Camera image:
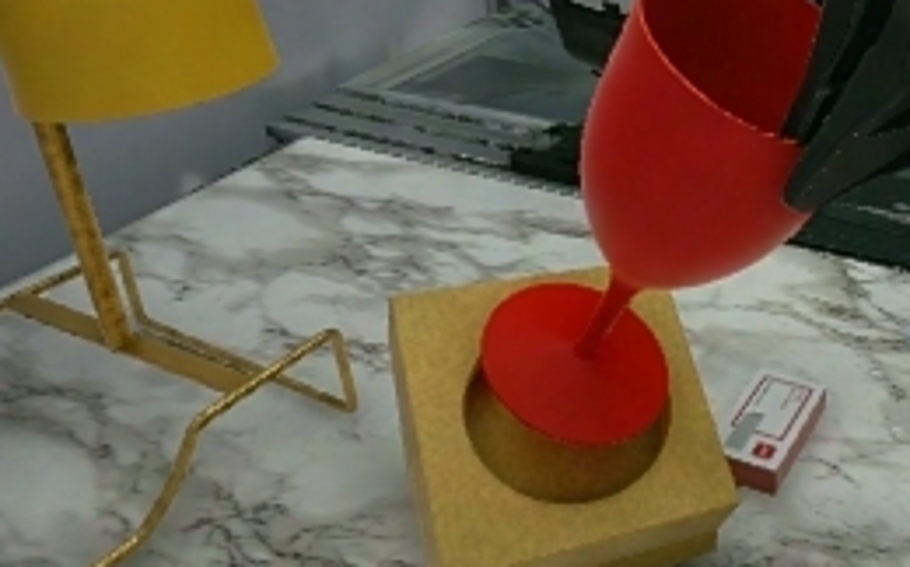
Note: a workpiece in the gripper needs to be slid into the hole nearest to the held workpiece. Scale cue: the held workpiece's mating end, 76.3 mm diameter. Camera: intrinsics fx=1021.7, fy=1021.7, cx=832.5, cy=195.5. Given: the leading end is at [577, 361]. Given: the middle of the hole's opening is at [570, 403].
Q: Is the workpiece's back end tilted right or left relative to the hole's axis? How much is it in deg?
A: Right, 6 degrees
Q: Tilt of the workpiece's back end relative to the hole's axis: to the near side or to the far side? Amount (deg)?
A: Far side, 12 degrees
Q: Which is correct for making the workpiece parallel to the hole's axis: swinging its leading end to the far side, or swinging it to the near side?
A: Far side
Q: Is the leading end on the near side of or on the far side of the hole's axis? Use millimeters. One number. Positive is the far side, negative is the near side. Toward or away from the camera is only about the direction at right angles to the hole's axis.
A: 12.6
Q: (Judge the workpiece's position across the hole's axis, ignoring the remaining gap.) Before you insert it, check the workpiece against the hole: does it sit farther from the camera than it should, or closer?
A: Farther
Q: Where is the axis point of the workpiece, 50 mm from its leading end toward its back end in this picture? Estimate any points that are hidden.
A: [625, 283]
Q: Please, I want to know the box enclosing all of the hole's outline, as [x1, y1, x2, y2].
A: [462, 313, 671, 504]
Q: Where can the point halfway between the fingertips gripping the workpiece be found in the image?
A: [774, 180]
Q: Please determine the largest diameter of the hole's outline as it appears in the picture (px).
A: 209 px
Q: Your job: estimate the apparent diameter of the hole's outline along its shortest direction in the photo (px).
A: 191 px
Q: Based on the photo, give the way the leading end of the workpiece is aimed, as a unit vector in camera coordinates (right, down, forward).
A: [-0.49, 0.66, 0.57]
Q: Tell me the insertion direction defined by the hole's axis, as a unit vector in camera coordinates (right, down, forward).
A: [-0.36, 0.56, 0.74]
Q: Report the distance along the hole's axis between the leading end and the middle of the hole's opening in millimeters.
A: Can't tell exactly from this far: probably 0 to 25 mm. A closer look would help.
